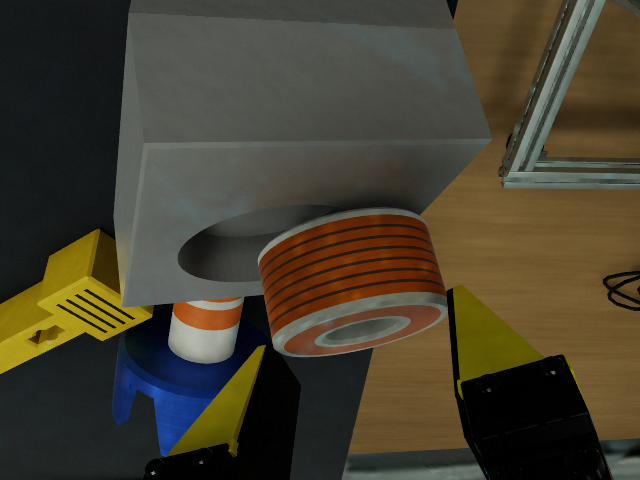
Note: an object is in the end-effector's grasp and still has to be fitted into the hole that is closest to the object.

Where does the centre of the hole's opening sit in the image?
(273, 247)
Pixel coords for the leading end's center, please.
(342, 244)
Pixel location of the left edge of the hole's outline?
(180, 266)
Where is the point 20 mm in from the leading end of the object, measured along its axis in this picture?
(359, 318)
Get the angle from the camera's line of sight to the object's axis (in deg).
70 degrees
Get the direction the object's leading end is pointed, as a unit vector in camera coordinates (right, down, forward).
[-0.20, -0.91, 0.36]
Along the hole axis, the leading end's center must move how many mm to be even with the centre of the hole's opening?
1.7 mm
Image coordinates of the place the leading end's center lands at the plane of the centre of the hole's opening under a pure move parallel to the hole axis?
(340, 238)
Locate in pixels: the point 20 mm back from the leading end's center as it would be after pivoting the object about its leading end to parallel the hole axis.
(358, 318)
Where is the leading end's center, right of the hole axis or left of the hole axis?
right
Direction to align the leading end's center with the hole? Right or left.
left
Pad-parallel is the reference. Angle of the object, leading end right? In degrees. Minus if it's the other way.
0
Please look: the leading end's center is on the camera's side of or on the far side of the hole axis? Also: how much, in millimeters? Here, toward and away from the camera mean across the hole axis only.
far side, 3.3 mm
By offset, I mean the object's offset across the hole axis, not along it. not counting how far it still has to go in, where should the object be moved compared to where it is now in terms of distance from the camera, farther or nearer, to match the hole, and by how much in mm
nearer, 3.3 mm
